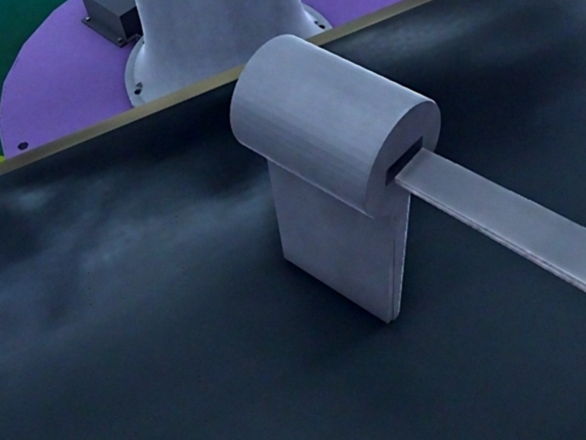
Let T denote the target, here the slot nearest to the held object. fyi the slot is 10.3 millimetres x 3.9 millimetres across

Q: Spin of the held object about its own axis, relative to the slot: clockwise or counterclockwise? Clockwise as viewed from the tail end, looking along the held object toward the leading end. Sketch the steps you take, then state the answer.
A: Across its leading end, its midline runs from [394, 181] to [423, 149]
Matched to the slot, that would run from [394, 178] to [423, 153]
So it's rolled about 11° counterclockwise
Answer: Counterclockwise

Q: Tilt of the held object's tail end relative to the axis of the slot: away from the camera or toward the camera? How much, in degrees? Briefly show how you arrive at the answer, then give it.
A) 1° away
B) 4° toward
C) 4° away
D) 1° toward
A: If it were straight, the held object would be seen about 67° from end-on
It's seen about 63° from end-on
Its tail end leans 67 - 63 = 4° toward the camera, so its leading end points away from the camera
Answer: B

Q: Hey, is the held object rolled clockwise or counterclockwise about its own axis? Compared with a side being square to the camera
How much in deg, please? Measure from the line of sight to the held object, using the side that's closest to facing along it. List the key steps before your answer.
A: Across its leading end, its midline runs from [394, 181] to [423, 149]
Square to the camera, that would run from [398, 185] to [420, 144]
So it's rolled about 28° clockwise
Answer: Clockwise, 28°

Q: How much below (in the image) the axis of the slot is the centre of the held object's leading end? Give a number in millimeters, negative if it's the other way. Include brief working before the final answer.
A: Leading end at [409, 165], slot at [404, 160]
Gap along the axis ≈ 1.5 mm
Pushed straight in, it lands at [402, 161]
Its miss has a component of 1.7 px down in the image
Scale that way ≈ 5.52 px/mm
Offset = 1.7 / 5.52 = 0.3 mm
Answer: 0.3
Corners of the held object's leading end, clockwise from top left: [423, 146], [424, 153], [395, 184], [394, 177]
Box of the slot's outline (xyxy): [387, 137, 421, 184]
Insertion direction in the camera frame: [-0.76, -0.47, 0.45]
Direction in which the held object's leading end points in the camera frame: [-0.71, -0.48, 0.52]
